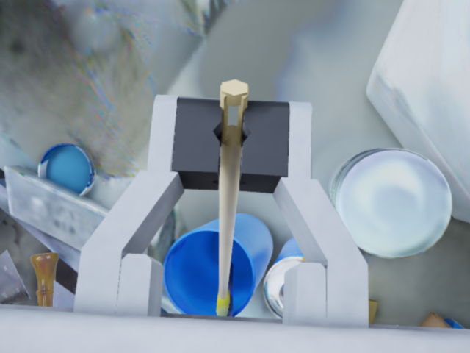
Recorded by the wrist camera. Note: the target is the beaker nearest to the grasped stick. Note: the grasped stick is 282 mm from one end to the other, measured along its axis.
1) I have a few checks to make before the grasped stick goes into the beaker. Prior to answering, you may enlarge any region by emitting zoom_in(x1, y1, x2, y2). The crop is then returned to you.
zoom_in(130, 143, 340, 353)
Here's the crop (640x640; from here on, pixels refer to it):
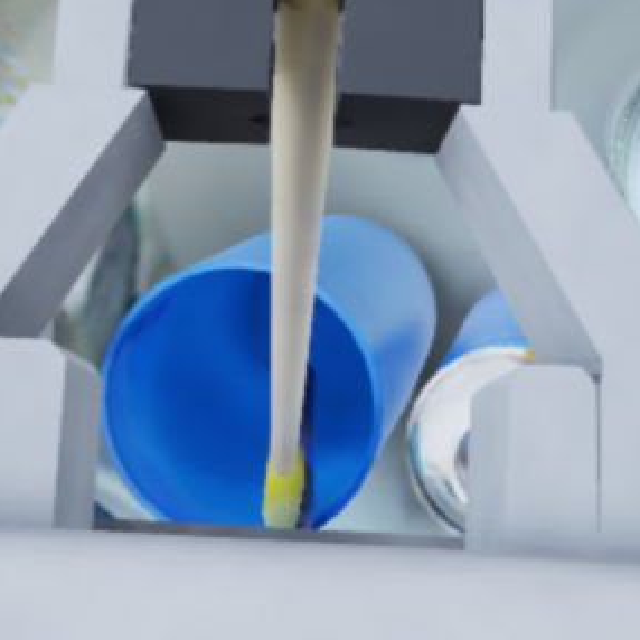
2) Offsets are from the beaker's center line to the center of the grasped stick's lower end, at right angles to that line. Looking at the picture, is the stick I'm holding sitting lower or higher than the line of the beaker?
lower
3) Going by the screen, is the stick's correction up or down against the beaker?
The correction is up on the screen.
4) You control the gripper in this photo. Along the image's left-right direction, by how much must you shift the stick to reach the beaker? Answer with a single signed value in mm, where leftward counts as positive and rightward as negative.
+16.2 mm
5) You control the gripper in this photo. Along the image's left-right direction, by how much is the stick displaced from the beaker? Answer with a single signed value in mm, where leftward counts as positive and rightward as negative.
-16.2 mm
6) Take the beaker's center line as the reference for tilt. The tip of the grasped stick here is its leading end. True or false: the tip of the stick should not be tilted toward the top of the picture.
False
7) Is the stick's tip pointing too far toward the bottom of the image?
Yes
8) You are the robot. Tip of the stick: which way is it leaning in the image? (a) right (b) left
b
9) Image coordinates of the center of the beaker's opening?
(238, 405)
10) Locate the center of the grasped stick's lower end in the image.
(283, 465)
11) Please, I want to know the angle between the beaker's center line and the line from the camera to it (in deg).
18°
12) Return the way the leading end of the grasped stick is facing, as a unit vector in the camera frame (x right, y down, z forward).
[-0.03, 0.37, 0.93]
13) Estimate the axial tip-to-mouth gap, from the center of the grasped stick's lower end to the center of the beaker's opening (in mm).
23.1 mm
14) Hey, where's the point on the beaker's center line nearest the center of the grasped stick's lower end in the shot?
(216, 425)
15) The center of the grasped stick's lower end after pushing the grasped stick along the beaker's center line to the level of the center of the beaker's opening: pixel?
(300, 442)
